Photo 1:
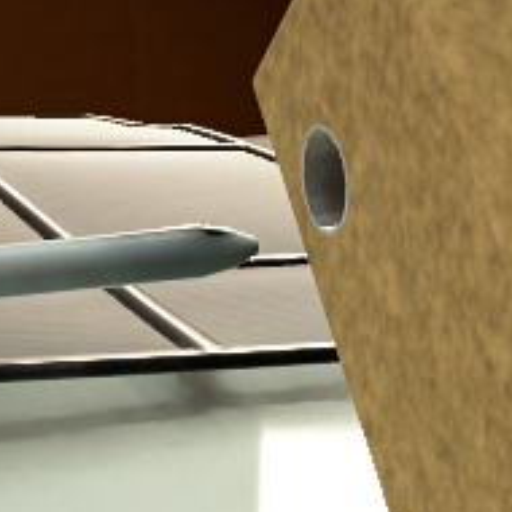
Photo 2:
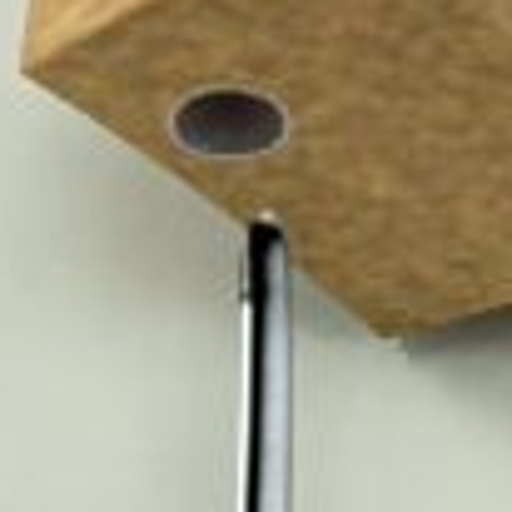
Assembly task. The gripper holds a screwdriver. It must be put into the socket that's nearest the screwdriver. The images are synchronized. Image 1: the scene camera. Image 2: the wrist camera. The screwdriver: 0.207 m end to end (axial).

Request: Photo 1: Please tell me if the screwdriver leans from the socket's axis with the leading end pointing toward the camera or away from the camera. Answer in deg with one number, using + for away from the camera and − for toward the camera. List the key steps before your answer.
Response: Leading end at (257, 245)
10 mm back along its center line: (159, 255)
If it were straight, that would be at (160, 256)
The difference has a component of 0.9 px away from the camera
At about 3.31 px/mm, that's 0.9 / 3.31 = 0.3 mm
Its tail end leans asin(0.3 / 10) = 2° that way, so its leading end points toward the camera
So: -2
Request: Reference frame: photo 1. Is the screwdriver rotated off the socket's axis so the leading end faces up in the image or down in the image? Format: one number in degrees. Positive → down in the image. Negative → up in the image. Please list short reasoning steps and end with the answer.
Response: Leading end at (257, 245)
10 mm back along its center line: (159, 255)
If it were straight, that would be at (160, 256)
The difference has a component of 1.2 px up in the image
At about 10.21 px/mm, that's 1.2 / 10.21 = 0.1 mm
Its tail end leans asin(0.1 / 10) = 1° that way, so its leading end points down in the image
So: 1
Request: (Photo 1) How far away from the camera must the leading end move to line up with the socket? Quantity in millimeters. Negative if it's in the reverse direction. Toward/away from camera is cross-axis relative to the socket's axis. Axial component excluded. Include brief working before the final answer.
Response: Photo 1: leading end at (257, 245), socket at (324, 179)
Photo 2: leading end at (264, 213), socket at (229, 123)
Let g be the gap along the axis, d the offset away from photo 1's camera, and s the offset downward in photo 1
s ≈ 6.0 mm
In photo 1 it looks 7.3 mm out along the axis: 0.92 g + 0.39 d - 0.01 s = 7.3
In photo 2 it looks 3.4 mm across the axis (right is positive): -0.99 d + 0.17 s = 3.4
Solving: g = 9.0 mm, d = -2.4 mm
So: 2.4
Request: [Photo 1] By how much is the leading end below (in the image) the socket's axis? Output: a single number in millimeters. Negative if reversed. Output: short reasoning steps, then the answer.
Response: Leading end at (257, 245), socket at (324, 179)
Gap along the axis ≈ 9.0 mm
Pushed straight in, it lands at (339, 237)
Its miss has a component of 58.5 px down in the image
Scale that way ≈ 9.68 px/mm
Offset = 58.5 / 9.68 = 6.0 mm
So: 6.0
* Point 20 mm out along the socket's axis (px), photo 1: (136, 196)
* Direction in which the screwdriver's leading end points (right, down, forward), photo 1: [0.86, -0.10, 0.51]
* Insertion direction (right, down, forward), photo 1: [0.84, -0.11, 0.53]
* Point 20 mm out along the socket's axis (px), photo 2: (230, 255)
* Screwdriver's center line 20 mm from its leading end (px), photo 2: (261, 355)
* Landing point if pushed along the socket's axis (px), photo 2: (263, 157)
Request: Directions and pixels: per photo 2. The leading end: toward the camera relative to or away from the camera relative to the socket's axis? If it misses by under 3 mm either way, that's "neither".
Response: Away
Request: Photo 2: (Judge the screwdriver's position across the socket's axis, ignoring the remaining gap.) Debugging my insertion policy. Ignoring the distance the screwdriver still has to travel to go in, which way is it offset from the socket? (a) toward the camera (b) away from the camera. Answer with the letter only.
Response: b
